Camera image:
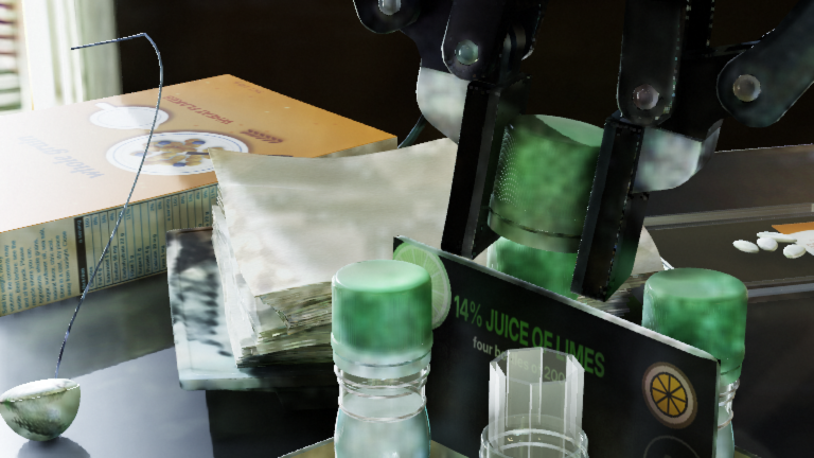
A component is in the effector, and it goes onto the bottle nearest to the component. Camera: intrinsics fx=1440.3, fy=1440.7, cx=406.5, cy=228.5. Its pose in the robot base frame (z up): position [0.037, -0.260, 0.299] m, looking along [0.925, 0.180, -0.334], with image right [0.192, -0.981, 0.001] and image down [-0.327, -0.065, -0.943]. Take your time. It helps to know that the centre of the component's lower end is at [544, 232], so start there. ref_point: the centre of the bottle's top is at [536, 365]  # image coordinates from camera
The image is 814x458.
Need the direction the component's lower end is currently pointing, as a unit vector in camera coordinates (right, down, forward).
[-0.16, 0.94, 0.31]
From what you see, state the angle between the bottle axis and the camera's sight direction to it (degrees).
65.2
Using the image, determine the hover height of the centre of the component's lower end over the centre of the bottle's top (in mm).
31.3
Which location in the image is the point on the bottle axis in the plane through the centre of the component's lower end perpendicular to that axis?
[541, 232]
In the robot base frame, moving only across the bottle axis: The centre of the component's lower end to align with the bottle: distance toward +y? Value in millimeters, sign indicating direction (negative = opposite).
0.6
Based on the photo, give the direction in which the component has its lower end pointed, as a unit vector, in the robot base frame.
[-0.05, 0.16, -0.99]
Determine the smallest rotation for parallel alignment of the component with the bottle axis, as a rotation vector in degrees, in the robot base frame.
[-9, -3, 0]
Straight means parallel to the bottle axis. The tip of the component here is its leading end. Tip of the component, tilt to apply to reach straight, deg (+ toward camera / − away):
-2.0°
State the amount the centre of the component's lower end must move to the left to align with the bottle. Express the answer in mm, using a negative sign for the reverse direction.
0.6
